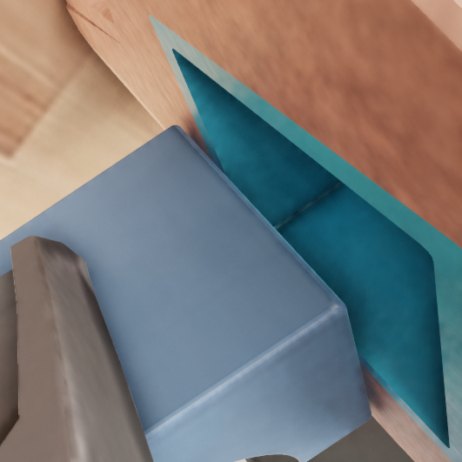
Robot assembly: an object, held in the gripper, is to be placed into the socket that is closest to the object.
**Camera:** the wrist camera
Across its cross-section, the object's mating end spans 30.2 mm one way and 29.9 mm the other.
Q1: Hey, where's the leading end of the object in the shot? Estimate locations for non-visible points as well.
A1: (277, 270)

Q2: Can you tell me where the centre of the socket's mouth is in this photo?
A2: (308, 245)

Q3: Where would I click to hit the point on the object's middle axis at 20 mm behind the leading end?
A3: (135, 366)

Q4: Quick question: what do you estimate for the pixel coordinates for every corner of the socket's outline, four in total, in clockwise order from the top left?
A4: (170, 45), (434, 254), (449, 450), (254, 241)

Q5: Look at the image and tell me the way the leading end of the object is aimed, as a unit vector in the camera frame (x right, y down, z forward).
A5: [0.83, -0.56, 0.01]

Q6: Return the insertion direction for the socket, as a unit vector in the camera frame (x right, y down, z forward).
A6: [0.83, -0.56, 0.03]

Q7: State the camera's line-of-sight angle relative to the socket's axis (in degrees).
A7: 77°

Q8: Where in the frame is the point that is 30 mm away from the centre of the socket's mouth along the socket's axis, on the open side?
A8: (28, 439)

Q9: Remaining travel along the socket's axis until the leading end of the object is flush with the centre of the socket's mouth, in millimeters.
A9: 0.5 mm

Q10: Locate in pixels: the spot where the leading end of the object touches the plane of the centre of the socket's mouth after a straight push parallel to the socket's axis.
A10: (280, 268)

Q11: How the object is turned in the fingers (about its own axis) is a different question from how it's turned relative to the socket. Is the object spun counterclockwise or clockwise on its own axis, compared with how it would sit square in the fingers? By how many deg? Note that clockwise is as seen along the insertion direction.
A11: clockwise, 5°

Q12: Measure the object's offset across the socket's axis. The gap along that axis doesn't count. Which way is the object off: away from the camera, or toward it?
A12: away

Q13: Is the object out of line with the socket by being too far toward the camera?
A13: No

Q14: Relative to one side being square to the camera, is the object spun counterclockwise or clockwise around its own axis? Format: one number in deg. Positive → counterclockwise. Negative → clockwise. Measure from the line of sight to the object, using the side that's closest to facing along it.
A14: 30

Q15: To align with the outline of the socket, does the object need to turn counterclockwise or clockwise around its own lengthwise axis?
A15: counterclockwise

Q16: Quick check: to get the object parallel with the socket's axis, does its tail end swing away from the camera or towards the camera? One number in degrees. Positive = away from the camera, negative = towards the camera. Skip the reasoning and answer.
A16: -1

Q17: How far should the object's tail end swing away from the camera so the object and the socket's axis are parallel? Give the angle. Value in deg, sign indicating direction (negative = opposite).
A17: -1

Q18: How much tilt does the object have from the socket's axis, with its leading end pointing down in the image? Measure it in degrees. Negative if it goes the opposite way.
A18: 1

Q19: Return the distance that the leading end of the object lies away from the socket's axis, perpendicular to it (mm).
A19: 17.7 mm
